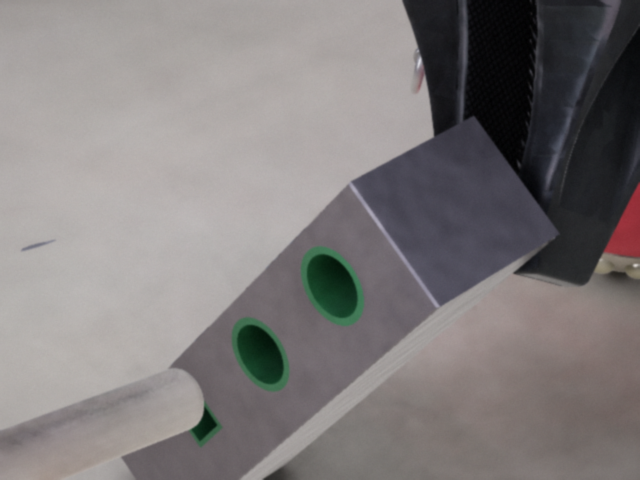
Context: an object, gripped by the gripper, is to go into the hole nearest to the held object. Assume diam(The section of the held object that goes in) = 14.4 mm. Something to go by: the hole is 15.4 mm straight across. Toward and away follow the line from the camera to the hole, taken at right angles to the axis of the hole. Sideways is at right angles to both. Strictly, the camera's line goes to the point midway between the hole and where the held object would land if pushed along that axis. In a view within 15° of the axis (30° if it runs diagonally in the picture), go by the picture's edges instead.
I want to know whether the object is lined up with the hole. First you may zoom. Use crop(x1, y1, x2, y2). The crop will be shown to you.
crop(0, 90, 390, 480)
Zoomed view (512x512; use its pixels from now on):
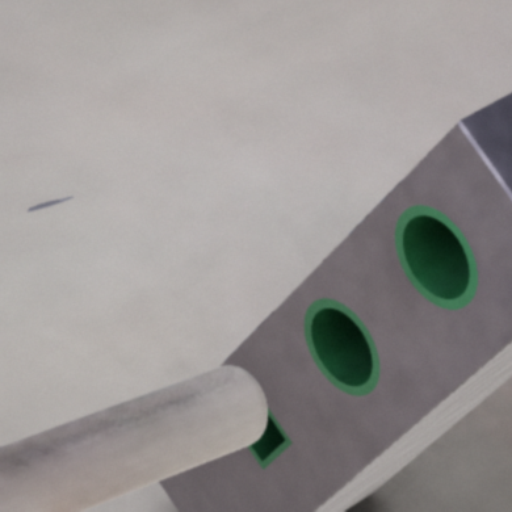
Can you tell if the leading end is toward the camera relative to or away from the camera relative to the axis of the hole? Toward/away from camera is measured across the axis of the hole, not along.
Toward
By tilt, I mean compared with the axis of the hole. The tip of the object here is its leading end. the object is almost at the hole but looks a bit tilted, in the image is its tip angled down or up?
its tip is angled down.
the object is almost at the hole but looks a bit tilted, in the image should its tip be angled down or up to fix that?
its tip should be angled up.
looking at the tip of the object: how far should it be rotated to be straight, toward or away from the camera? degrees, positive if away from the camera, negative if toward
-5°
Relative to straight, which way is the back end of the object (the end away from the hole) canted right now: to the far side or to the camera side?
Camera side
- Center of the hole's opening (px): (341, 347)
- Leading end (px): (246, 401)
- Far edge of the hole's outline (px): (320, 359)
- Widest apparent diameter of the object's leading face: 79 px
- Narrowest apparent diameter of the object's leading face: 48 px
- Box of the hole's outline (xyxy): [311, 308, 372, 386]
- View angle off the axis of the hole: 55°
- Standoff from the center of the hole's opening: 0.0259 m
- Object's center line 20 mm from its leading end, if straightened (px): (159, 452)
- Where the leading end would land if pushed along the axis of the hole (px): (352, 339)
